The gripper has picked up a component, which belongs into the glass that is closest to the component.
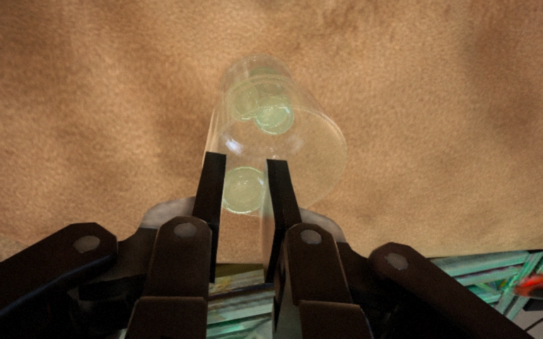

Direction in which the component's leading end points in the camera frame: [-0.12, -0.50, 0.86]
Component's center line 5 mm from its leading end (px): (243, 193)
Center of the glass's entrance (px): (276, 168)
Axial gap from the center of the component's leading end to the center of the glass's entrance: 3.0 mm
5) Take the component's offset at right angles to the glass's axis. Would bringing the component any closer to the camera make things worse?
No
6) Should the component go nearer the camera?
Yes
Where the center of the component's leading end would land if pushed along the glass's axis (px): (242, 179)
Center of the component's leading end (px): (242, 185)
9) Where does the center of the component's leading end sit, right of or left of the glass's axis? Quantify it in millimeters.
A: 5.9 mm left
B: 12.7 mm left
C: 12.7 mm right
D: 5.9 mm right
B
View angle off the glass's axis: 41°
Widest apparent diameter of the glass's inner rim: 138 px
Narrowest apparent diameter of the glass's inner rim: 103 px
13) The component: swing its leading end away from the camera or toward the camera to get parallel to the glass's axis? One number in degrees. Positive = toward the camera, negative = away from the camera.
11
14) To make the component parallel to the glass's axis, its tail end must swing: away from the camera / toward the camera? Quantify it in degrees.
Away, 11°
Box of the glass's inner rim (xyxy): [207, 109, 342, 214]
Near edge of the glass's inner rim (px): (268, 110)
